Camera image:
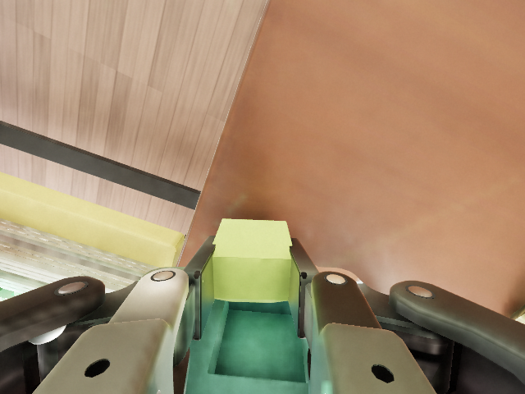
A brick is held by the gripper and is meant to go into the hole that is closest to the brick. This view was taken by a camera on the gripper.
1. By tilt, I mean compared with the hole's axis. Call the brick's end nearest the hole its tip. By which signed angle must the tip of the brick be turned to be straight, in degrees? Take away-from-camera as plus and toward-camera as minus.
+4.9°
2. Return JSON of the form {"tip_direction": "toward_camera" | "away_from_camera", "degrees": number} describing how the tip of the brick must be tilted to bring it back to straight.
{"tip_direction": "away_from_camera", "degrees": 4.9}
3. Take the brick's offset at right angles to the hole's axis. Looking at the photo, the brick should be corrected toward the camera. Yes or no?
Yes
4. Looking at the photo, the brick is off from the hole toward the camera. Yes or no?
No
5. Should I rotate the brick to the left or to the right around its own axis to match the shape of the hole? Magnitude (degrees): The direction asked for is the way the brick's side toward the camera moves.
3.3° left
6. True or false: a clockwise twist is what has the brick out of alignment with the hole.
False
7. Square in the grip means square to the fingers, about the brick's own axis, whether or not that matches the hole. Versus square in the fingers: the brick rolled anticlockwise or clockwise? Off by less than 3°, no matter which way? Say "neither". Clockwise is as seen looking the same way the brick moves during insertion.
neither
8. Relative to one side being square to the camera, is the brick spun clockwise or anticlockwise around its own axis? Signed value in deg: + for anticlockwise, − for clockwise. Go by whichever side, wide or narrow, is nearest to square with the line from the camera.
-0.8
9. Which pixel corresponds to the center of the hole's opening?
[263, 327]
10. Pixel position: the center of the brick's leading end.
[251, 280]
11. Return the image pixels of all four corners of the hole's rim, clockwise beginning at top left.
[228, 288], [302, 295], [314, 383], [207, 373]
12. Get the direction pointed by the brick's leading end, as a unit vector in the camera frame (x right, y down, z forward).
[-0.05, 0.94, 0.33]
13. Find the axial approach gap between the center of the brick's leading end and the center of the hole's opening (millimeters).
6.5
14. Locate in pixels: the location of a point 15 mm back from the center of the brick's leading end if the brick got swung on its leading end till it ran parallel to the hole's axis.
[252, 254]
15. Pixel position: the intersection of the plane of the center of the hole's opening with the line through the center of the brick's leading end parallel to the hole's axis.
[251, 290]
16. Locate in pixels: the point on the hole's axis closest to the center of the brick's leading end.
[264, 316]
